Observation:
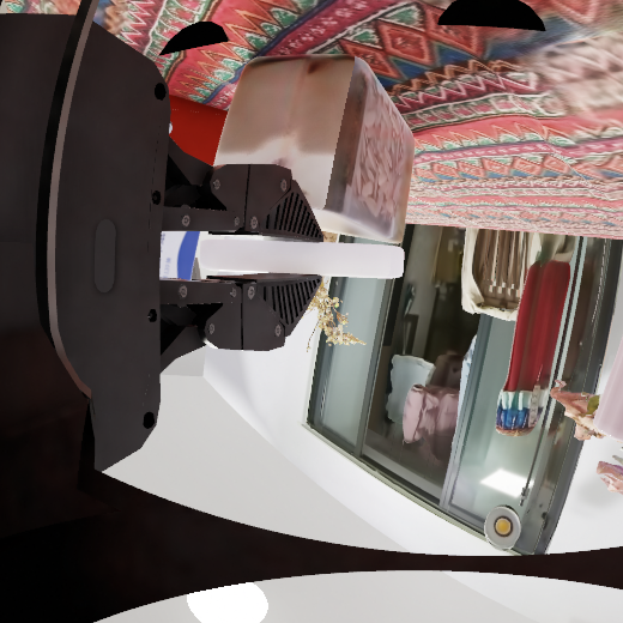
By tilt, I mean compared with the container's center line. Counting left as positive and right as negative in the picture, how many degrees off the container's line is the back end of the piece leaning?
-10°
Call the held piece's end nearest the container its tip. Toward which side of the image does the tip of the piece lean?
Left
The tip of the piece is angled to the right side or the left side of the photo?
It is angled to the left side.
